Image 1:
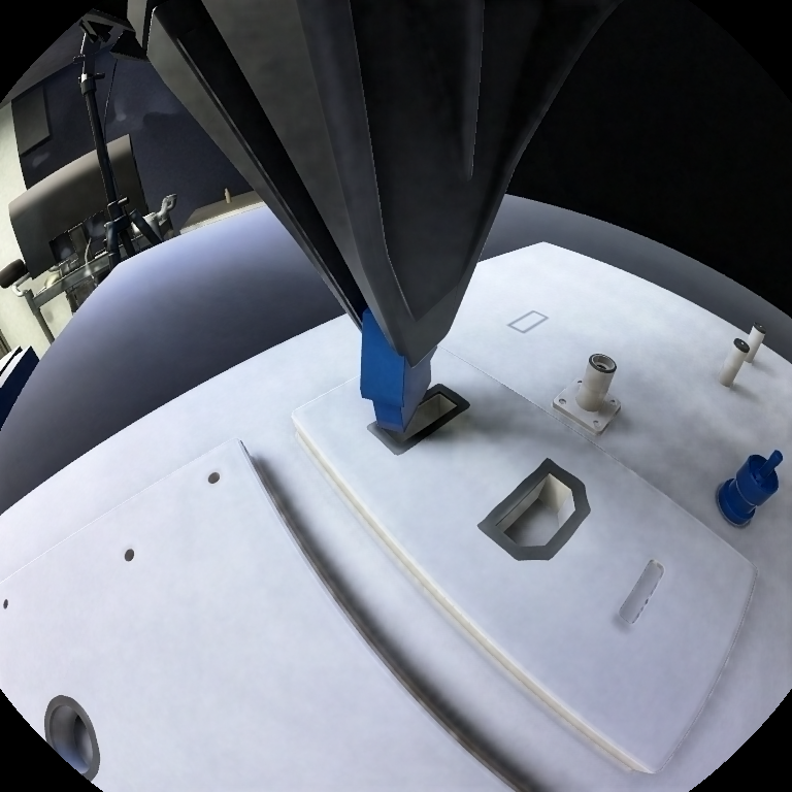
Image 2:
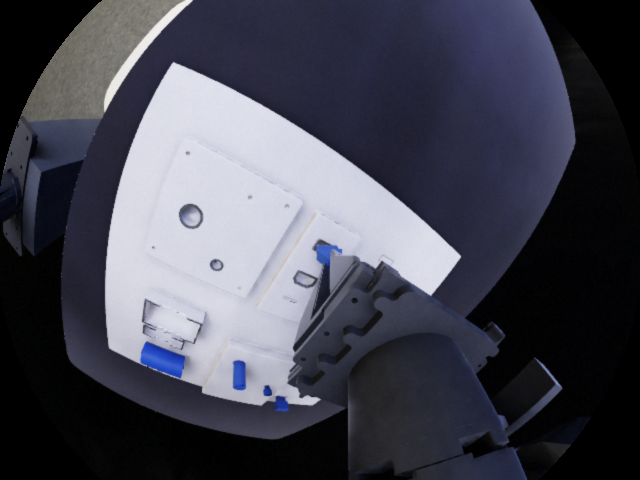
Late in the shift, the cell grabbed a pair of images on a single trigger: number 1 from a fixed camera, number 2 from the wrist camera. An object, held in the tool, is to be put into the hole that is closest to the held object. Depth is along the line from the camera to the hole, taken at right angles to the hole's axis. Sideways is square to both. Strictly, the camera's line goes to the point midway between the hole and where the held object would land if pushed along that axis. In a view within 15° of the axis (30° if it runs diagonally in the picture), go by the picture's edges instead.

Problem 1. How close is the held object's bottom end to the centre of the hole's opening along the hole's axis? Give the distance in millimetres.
4.7 mm

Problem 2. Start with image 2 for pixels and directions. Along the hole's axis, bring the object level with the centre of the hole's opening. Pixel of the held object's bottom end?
(325, 246)

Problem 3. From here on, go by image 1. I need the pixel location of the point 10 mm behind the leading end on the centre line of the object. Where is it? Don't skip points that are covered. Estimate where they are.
(402, 369)

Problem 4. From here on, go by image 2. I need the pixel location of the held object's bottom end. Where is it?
(326, 248)

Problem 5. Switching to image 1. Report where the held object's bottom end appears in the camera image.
(406, 402)

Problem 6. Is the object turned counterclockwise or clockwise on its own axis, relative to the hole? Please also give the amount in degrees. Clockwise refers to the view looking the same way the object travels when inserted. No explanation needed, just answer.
Counterclockwise, 29°

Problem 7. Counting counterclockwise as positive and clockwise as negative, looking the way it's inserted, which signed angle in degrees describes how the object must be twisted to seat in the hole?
-29°

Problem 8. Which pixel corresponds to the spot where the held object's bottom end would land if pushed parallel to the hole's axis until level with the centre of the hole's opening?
(407, 416)

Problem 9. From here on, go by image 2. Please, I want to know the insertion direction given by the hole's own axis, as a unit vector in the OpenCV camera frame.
[-0.22, -0.42, 0.88]

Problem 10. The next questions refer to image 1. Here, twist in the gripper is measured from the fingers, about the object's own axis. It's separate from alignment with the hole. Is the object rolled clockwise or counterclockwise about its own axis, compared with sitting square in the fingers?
Counterclockwise

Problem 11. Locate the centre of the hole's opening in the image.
(420, 415)

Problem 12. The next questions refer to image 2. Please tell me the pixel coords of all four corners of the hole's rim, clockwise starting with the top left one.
(319, 241), (336, 250), (332, 256), (314, 248)

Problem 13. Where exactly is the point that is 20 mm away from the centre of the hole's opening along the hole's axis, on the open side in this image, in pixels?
(331, 260)

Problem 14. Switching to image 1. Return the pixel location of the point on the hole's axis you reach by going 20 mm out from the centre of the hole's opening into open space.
(417, 348)

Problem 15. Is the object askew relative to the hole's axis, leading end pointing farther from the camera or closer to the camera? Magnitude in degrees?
0°

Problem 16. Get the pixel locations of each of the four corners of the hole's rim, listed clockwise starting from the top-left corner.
(379, 426), (439, 390), (459, 404), (398, 444)

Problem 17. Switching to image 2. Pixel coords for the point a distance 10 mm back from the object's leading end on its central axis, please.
(329, 254)

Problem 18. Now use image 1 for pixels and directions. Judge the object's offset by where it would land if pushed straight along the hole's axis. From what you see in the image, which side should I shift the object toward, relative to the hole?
The right

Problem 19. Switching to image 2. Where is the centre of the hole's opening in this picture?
(326, 249)

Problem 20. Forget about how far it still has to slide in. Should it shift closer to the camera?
No

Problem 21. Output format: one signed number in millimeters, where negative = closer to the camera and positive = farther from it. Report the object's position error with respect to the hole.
-3.2
